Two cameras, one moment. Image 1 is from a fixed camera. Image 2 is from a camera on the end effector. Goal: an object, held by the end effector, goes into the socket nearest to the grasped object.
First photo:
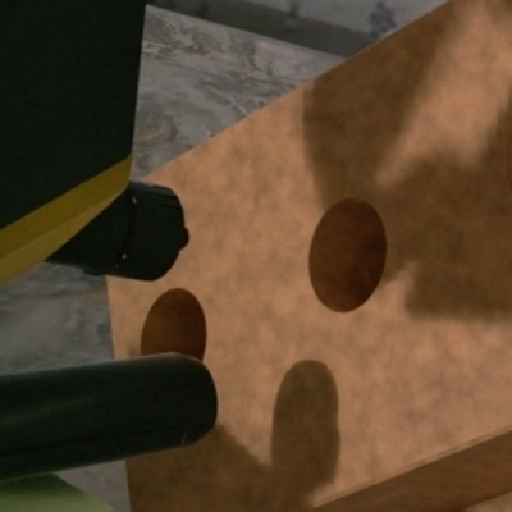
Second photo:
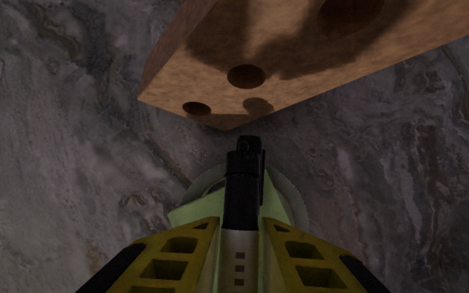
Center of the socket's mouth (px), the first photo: (346, 255)
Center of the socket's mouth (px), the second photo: (246, 77)
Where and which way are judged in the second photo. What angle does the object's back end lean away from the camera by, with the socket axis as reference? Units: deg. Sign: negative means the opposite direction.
-0.6
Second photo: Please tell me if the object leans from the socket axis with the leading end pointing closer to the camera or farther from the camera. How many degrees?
0.6 deg farther
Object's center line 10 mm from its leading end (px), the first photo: (140, 230)
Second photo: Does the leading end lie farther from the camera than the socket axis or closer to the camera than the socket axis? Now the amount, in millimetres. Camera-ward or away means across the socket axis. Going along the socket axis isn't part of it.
1.9 mm farther
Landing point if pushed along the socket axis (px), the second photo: (246, 80)
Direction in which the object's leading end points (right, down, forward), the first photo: [0.72, 0.15, 0.67]
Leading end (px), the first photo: (187, 238)
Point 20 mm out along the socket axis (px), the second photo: (244, 110)
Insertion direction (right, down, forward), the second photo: [0.05, -0.95, 0.30]
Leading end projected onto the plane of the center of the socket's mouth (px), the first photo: (342, 264)
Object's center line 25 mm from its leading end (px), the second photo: (241, 192)
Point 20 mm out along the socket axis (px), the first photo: (262, 241)
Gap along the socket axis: 36.0 mm
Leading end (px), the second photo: (243, 141)
